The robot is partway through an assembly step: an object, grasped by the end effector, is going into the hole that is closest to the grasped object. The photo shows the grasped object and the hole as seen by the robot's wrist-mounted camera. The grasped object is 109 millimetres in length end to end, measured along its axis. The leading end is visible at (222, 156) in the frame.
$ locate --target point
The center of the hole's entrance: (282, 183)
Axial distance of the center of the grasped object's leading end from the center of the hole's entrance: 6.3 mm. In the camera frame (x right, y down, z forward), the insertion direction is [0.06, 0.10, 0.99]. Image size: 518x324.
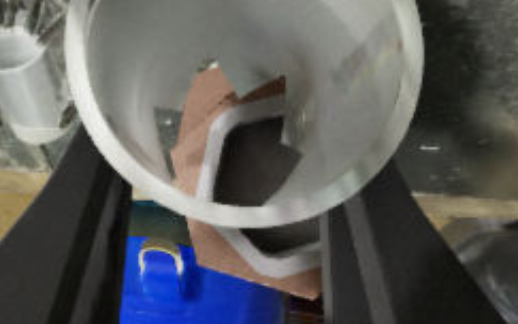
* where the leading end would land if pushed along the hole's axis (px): (222, 157)
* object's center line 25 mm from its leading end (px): (224, 145)

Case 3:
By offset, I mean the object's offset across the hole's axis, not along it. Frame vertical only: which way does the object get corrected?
Toward the bottom

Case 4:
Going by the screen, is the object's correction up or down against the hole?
The correction is down on the screen.
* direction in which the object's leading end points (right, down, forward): [0.07, 0.17, 0.98]
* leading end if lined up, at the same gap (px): (285, 183)

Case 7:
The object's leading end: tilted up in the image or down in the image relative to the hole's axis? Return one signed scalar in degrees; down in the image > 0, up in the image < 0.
3.6
